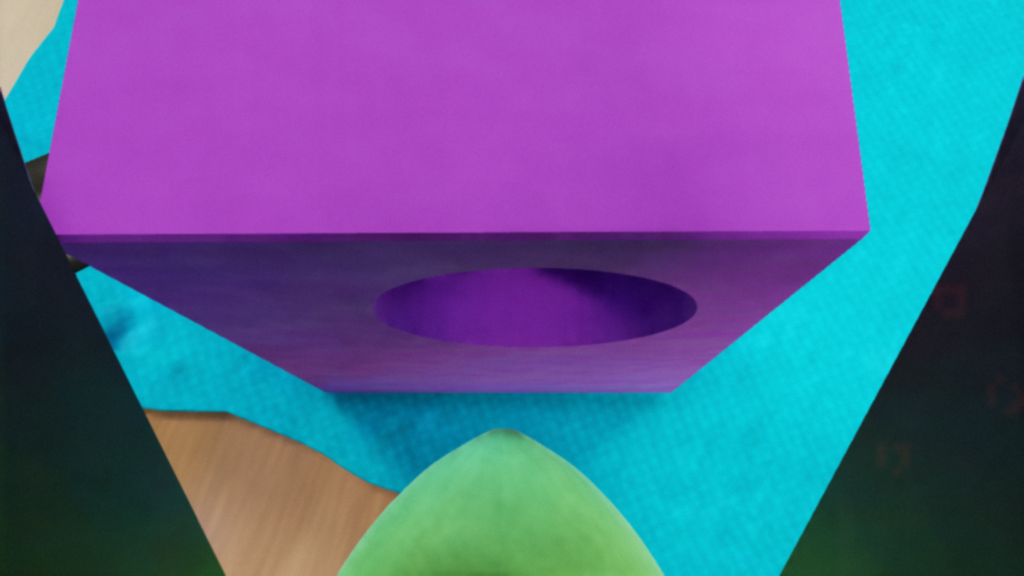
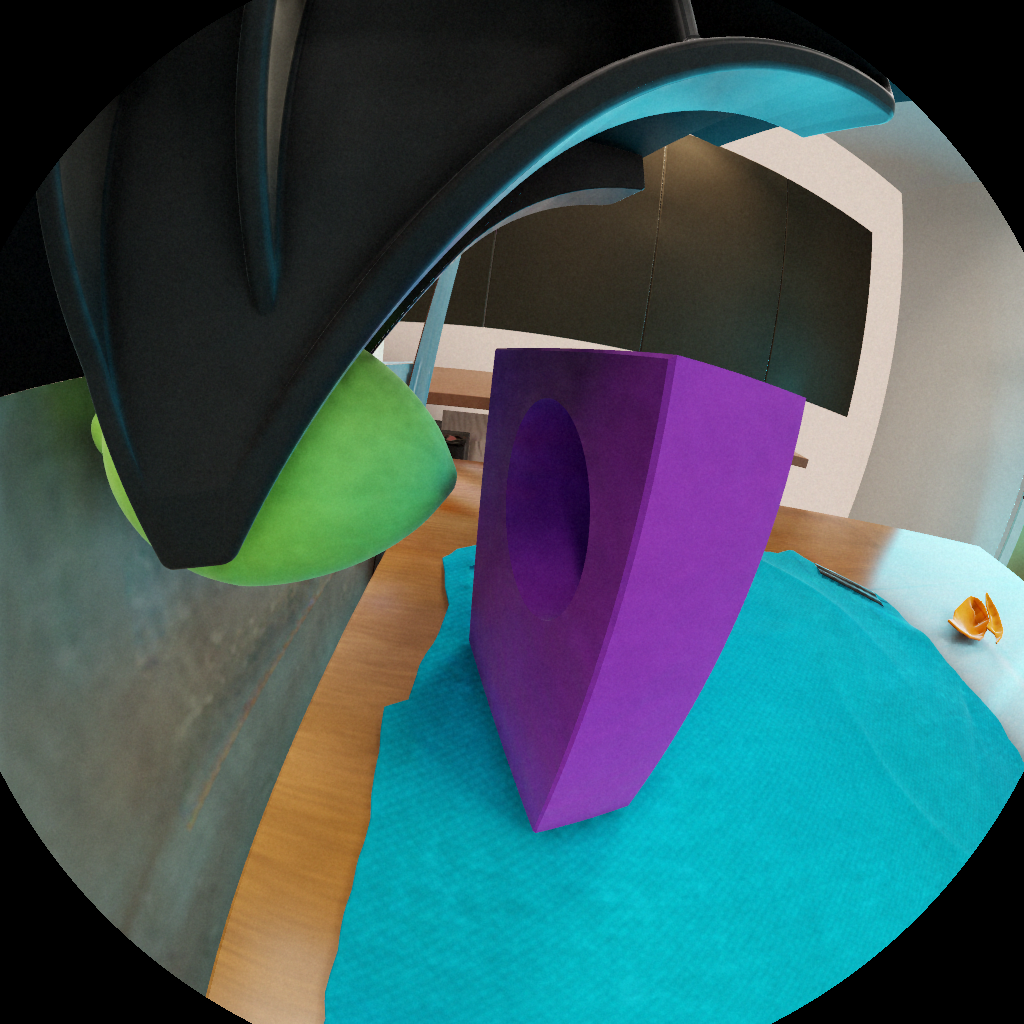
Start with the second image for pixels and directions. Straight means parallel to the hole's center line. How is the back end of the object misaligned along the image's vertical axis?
Tilted up

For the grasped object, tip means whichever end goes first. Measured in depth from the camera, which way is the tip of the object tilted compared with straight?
Away from the camera

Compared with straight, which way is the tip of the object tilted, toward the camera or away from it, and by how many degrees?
Away from the camera, 4°

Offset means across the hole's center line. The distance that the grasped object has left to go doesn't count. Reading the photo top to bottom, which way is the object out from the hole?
Toward the top

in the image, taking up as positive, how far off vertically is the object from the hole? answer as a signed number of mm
+5.2 mm

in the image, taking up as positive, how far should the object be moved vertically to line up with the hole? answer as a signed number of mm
-5.2 mm

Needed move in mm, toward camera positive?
2.1 mm

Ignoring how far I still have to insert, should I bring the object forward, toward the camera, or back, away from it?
I should bring it forward.

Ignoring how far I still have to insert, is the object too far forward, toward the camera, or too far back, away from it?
It's too far back.
